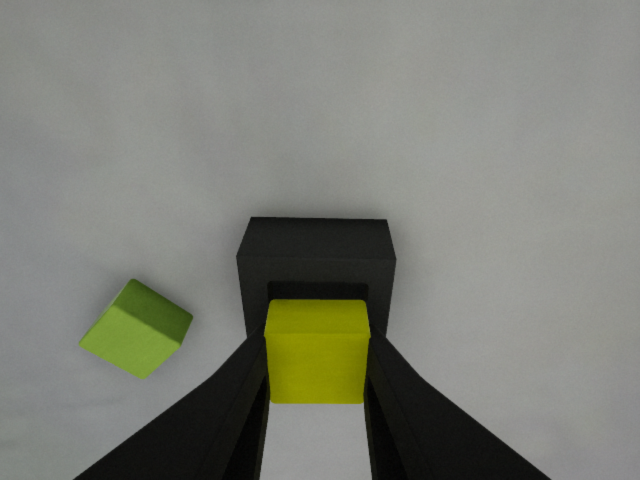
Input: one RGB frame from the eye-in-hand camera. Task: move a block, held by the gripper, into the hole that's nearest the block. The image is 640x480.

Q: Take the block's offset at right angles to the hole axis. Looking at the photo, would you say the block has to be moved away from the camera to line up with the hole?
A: No
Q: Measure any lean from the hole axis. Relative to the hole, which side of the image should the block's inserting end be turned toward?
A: Right
